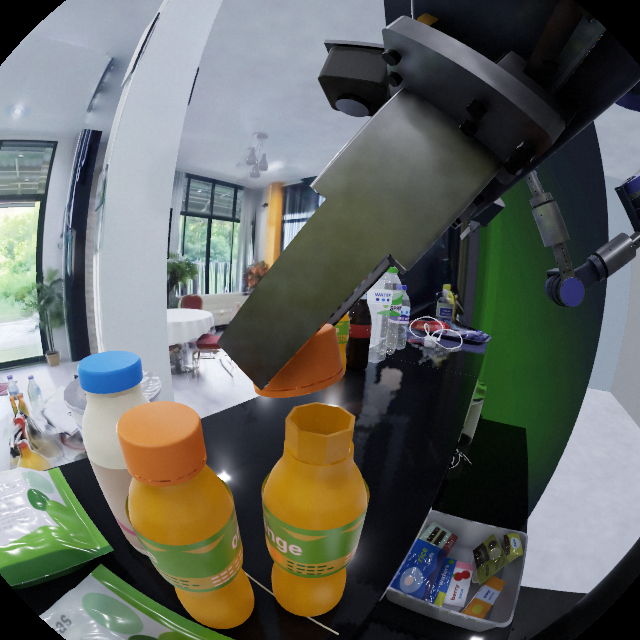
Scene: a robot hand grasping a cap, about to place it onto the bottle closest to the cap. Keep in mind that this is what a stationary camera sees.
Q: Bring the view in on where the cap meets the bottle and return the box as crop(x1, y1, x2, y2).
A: crop(180, 330, 380, 530)
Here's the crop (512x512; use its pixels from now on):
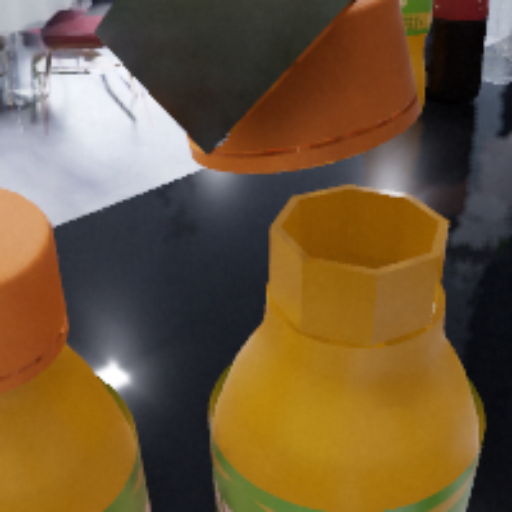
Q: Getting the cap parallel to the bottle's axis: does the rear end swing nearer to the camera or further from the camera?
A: nearer
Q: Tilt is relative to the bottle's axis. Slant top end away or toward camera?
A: toward
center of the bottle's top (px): (361, 225)
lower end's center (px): (305, 131)
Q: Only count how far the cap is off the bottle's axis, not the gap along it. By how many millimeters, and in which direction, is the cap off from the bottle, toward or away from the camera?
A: 1.8 mm toward the camera
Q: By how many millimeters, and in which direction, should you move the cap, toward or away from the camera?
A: 1.8 mm away from the camera
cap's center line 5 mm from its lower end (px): (298, 97)
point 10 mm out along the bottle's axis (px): (365, 165)
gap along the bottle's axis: 15.7 mm
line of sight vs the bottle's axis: 59.9°
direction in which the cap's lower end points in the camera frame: [0.18, 0.98, 0.09]
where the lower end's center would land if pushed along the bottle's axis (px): (301, 227)
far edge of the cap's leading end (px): (313, 100)
